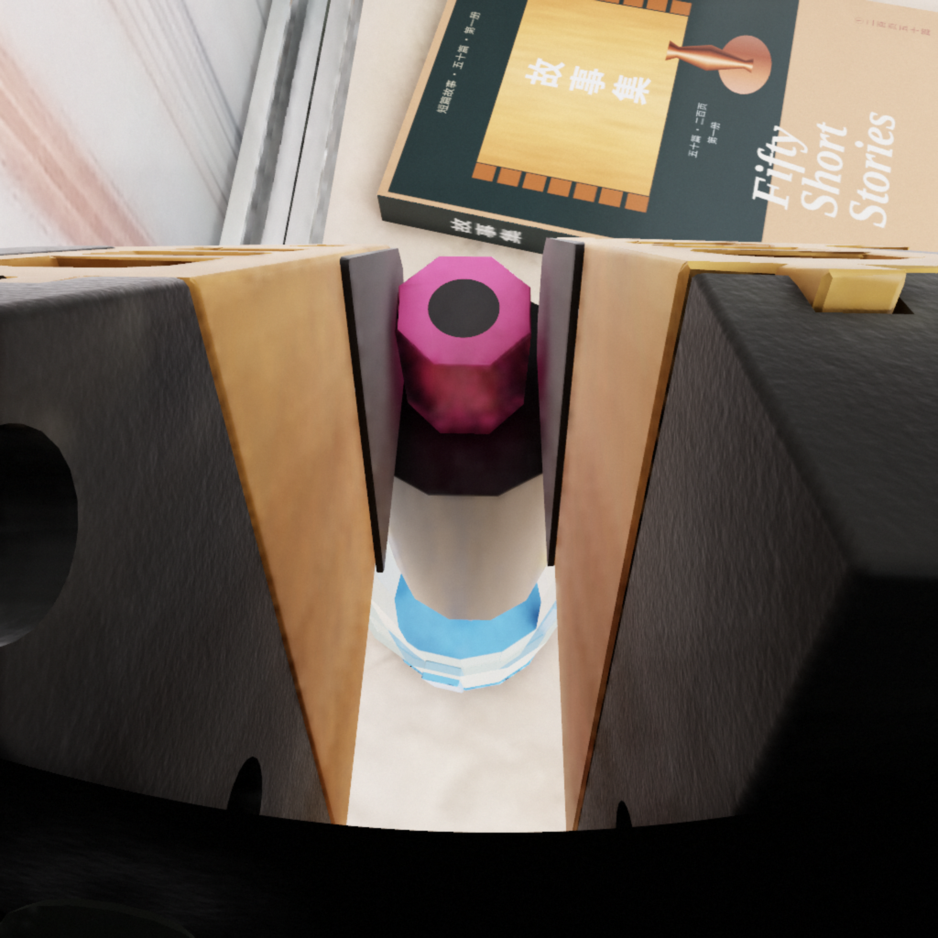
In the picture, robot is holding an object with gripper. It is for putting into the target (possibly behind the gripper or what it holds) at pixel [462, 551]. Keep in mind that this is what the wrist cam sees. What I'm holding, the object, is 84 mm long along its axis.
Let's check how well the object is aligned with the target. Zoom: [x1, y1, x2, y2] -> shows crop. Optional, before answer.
[220, 220, 750, 750]
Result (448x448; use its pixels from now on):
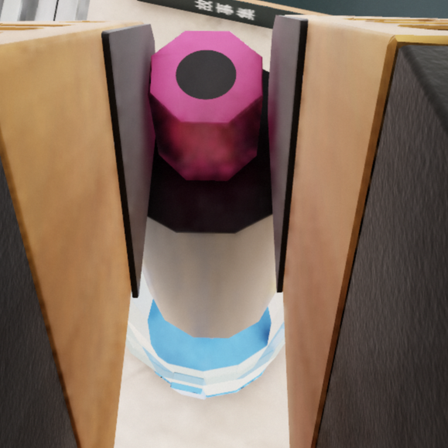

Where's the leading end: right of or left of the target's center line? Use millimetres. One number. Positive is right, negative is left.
+2.0

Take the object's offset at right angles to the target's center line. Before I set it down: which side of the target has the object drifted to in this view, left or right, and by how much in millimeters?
Right, 2.0 millimeters

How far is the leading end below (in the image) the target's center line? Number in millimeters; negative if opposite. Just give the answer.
-0.5

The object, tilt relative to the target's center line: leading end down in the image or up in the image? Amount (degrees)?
Down, 6°
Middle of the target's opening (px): (204, 280)
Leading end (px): (212, 276)
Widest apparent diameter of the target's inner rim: 174 px
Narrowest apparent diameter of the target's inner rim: 170 px
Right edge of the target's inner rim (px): (293, 280)
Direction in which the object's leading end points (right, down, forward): [0.01, 0.41, 0.91]

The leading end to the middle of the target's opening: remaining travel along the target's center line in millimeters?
Hard to tell when looking along the axis: about 0 to 7 mm. A side view would help.
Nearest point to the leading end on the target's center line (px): (204, 277)
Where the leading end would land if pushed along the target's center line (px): (212, 278)
